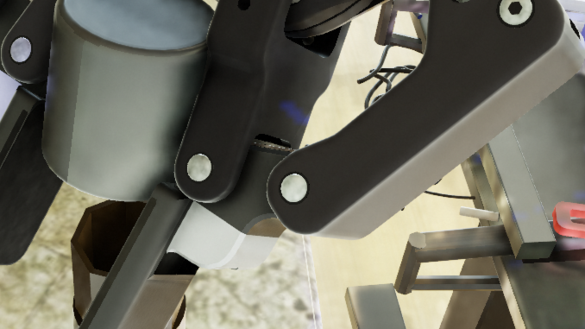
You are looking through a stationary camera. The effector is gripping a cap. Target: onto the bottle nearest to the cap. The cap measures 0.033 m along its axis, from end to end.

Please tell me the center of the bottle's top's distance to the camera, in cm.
24.1 cm
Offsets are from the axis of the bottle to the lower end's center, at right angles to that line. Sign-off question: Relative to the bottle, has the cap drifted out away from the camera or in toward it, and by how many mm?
In toward the camera, 3.2 mm
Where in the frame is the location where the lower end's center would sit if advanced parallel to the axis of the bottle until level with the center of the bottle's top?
[121, 249]
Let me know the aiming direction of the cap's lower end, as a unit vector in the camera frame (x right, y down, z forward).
[-0.21, 0.79, 0.57]
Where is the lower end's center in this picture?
[119, 157]
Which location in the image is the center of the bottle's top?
[129, 237]
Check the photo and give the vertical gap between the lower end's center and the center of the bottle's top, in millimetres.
29.9 mm
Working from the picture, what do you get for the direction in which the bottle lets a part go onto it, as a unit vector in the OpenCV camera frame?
[-0.11, 0.66, 0.74]
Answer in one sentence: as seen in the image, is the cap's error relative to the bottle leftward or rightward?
Its error is leftward.
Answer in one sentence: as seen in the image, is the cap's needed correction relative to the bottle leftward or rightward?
Its needed correction is rightward.
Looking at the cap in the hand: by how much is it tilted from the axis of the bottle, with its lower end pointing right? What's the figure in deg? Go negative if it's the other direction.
-8
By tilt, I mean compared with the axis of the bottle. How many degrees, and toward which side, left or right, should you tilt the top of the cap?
8 degrees, left
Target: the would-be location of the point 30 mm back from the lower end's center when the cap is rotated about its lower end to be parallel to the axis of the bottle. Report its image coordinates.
[118, 43]
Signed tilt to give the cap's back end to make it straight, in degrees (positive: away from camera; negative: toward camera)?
-12°
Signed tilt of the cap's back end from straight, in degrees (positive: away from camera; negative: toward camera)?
+12°
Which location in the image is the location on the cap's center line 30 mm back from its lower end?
[139, 25]
